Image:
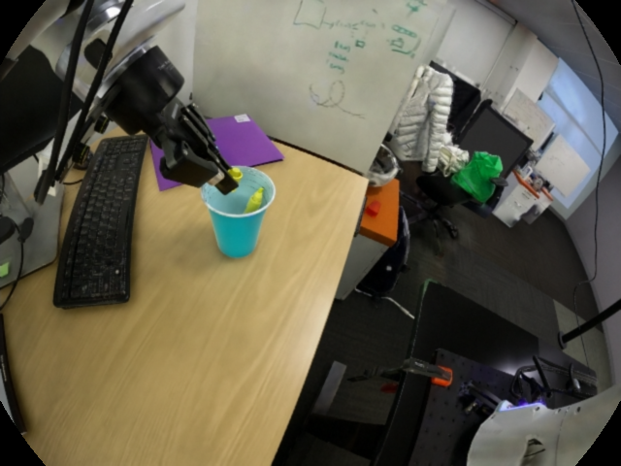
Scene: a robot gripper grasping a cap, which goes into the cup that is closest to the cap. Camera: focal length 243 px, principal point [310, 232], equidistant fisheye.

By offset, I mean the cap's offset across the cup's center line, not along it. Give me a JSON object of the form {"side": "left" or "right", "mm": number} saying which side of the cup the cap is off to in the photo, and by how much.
{"side": "left", "mm": 9.4}
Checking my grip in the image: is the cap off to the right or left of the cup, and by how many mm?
Left, 9.4 mm
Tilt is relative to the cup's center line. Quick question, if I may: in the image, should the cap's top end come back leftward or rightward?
It should come back 12.8° leftward.
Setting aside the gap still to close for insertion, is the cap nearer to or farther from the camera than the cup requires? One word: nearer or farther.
nearer
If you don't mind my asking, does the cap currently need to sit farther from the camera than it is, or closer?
farther
